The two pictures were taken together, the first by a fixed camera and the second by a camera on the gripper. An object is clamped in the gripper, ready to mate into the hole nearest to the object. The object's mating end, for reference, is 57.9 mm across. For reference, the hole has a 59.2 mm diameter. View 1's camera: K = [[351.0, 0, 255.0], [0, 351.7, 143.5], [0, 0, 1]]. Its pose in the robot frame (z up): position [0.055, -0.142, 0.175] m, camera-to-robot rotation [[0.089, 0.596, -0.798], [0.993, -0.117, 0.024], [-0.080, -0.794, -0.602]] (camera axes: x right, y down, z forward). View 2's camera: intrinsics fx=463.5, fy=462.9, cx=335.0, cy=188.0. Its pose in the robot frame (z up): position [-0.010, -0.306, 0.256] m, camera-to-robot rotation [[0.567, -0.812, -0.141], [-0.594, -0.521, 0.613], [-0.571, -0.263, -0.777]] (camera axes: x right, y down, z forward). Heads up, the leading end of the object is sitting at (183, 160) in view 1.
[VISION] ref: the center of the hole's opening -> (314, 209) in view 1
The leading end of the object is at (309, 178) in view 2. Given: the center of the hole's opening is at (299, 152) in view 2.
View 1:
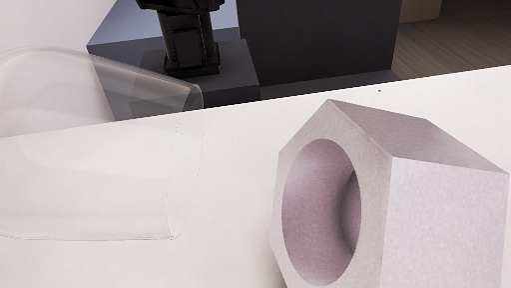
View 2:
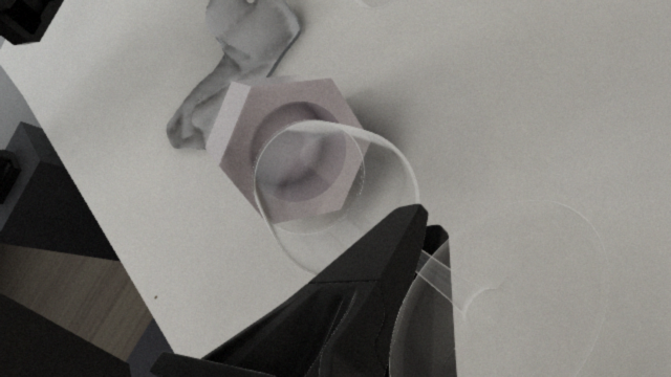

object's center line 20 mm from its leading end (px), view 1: (123, 152)
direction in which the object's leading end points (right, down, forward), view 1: [0.92, 0.15, 0.36]
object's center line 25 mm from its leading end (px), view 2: (328, 192)
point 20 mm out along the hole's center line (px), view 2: (311, 159)
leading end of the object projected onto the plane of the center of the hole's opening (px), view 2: (276, 154)
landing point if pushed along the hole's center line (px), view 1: (319, 175)
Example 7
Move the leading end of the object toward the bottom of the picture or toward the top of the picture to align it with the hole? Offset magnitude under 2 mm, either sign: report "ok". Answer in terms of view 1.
down
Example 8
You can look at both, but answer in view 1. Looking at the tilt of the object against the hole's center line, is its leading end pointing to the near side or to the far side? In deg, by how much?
near side, 0.2°
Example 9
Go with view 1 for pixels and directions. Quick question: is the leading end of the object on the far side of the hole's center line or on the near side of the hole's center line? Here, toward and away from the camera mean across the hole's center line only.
near side
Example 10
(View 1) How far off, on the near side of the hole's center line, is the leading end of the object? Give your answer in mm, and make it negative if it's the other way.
2
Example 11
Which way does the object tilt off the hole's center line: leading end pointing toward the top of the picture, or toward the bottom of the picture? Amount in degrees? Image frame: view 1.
down, 1.2°
